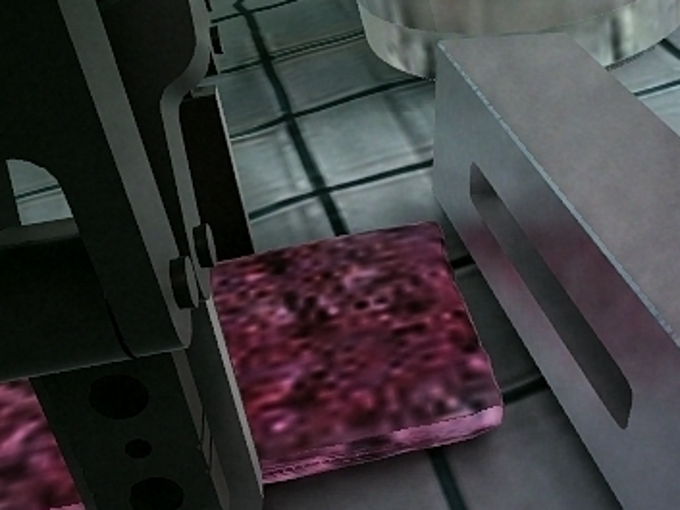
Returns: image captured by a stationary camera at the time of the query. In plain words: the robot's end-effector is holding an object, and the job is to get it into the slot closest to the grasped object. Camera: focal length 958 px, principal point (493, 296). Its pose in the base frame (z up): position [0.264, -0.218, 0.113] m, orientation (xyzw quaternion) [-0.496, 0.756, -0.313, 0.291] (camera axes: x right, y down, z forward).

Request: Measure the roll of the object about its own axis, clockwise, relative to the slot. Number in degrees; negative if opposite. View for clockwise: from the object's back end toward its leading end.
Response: -4
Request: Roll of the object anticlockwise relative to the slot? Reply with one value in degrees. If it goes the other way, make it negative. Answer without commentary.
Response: 4
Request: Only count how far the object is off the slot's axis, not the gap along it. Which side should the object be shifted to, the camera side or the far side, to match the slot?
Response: The camera side, 21.2 mm.
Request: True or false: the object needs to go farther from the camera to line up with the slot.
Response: False
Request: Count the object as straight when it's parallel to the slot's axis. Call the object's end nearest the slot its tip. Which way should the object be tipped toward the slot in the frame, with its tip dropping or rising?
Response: dropping
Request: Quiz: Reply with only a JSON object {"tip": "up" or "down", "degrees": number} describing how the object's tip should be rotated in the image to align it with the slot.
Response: {"tip": "down", "degrees": 3}
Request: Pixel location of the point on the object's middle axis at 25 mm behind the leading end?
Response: (327, 337)
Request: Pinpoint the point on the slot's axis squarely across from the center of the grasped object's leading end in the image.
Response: (507, 280)
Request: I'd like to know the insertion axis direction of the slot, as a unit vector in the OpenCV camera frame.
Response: [0.94, -0.15, 0.31]
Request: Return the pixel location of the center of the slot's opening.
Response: (536, 276)
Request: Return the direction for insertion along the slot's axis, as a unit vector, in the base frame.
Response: [0.00, -0.98, -0.21]
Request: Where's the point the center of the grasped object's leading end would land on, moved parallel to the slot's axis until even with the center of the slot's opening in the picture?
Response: (496, 302)
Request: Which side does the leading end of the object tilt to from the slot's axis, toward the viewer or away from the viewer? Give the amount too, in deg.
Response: 12° toward
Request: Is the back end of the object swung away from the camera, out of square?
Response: Yes
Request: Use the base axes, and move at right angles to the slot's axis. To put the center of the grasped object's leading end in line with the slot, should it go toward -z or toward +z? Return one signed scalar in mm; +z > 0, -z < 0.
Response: 15.2
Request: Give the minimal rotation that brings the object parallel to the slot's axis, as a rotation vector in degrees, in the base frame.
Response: [9, -2, 7]
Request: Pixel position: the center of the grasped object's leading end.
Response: (470, 306)
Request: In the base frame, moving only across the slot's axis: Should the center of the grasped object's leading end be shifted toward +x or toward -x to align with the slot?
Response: -x
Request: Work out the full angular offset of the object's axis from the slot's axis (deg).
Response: 12
